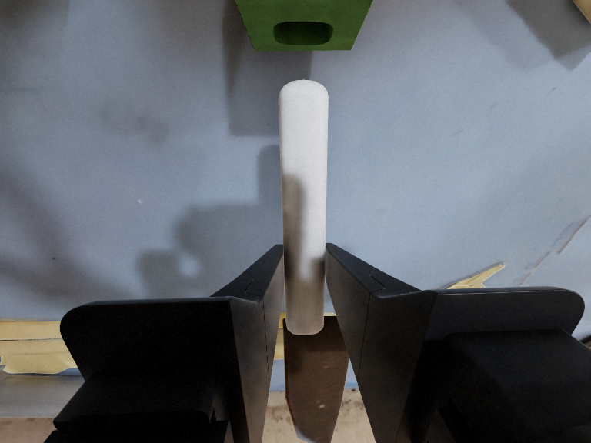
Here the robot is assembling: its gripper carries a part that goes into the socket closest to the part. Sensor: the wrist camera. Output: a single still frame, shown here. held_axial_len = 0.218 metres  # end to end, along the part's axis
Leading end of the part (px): (303, 81)
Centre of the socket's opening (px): (302, 34)
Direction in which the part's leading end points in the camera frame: [-0.01, -0.97, -0.26]
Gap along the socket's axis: 0.0118 m
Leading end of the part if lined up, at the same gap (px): (302, 72)
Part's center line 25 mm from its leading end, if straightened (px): (302, 147)
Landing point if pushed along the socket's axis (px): (303, 46)
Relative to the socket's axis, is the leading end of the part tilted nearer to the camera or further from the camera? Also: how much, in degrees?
1° nearer
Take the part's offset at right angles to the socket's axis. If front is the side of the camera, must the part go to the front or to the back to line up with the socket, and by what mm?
To the front, 8.0 mm.
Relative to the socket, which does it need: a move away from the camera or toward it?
toward
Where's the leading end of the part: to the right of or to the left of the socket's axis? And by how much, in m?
0.0002 m right
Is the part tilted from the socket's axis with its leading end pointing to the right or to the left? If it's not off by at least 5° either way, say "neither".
neither
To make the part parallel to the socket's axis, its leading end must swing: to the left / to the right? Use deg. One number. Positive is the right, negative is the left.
+1
